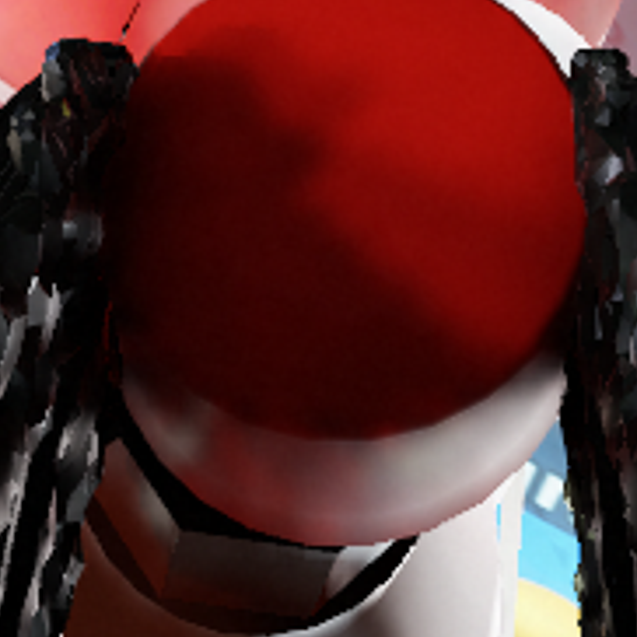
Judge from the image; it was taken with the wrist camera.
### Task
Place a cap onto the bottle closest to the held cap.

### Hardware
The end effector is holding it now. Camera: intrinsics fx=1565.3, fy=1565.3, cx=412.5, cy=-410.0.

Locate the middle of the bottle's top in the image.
(282, 343)

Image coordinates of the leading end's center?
(348, 274)

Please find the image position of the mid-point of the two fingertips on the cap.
(352, 131)

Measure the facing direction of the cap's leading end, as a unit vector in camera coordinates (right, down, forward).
[-0.03, 0.71, 0.71]

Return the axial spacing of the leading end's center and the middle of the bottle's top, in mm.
5.2

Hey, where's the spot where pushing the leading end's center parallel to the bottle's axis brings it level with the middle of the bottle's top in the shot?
(333, 312)

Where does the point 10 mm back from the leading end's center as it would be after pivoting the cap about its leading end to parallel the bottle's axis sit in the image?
(379, 192)

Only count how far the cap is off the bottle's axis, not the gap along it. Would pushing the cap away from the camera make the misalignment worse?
Yes

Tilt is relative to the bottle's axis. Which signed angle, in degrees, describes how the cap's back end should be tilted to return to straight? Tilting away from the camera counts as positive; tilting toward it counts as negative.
+9°

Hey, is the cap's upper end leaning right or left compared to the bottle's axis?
Left

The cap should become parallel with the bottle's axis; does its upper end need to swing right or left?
Right
